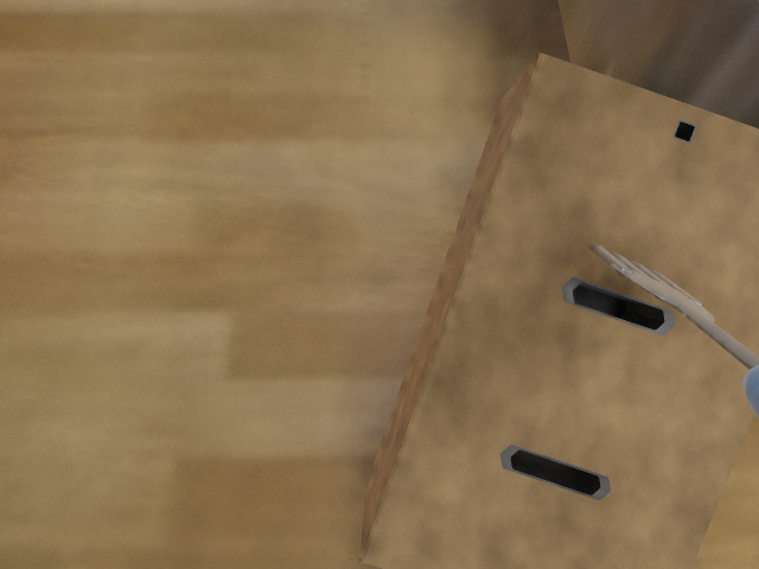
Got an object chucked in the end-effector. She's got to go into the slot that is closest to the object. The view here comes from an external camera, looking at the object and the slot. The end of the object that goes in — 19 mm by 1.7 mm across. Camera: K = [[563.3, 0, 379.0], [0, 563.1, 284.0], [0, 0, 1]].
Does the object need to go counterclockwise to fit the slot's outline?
Yes
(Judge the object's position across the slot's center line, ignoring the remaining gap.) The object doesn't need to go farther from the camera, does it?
Yes, it does.
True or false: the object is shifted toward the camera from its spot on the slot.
True
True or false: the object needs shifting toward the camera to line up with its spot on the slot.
False
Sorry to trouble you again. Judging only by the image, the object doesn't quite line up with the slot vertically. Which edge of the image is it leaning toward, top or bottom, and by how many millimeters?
Top, 10.2 mm
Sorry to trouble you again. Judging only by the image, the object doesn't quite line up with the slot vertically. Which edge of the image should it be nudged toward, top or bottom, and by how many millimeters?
Bottom, 10.2 mm
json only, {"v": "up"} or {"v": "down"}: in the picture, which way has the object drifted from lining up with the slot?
{"v": "up"}
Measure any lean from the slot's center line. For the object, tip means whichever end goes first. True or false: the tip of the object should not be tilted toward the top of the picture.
True
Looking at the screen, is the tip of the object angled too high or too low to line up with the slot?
Too high
